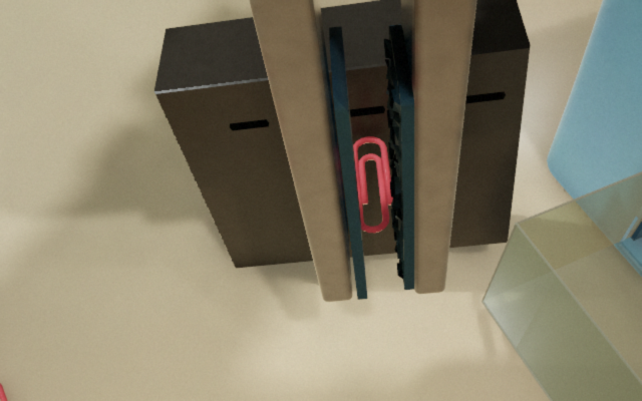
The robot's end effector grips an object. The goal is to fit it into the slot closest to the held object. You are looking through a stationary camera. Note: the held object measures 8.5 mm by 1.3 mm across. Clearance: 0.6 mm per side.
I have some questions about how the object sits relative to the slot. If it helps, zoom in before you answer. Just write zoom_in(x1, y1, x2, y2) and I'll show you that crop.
zoom_in(280, 60, 460, 240)
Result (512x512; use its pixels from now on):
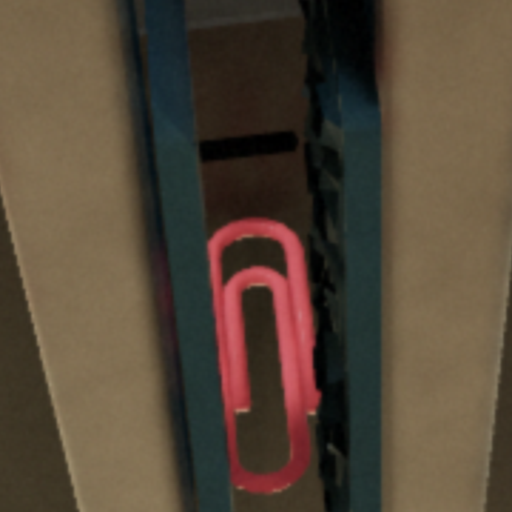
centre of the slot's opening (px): (240, 147)
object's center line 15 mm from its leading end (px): (262, 349)
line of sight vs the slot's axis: 45 degrees
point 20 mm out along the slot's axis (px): (255, 336)
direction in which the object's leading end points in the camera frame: [-0.03, -0.74, 0.67]
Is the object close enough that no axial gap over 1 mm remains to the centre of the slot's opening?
yes
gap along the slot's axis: 0.7 mm
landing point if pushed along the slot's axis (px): (248, 214)
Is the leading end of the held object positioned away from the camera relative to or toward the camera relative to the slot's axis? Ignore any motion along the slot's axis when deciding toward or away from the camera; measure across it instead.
away
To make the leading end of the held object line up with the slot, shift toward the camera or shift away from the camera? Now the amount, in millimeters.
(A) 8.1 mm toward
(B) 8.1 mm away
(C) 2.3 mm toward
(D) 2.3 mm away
A
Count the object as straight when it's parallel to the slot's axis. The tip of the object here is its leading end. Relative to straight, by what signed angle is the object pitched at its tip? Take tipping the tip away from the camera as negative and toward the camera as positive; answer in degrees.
-4°
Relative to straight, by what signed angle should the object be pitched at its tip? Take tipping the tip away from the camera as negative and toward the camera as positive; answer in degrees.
+4°
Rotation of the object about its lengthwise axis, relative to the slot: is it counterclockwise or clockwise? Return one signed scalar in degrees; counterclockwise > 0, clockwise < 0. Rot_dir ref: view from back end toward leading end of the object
-1
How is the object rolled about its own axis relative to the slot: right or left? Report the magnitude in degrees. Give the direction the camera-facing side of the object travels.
1 degree right
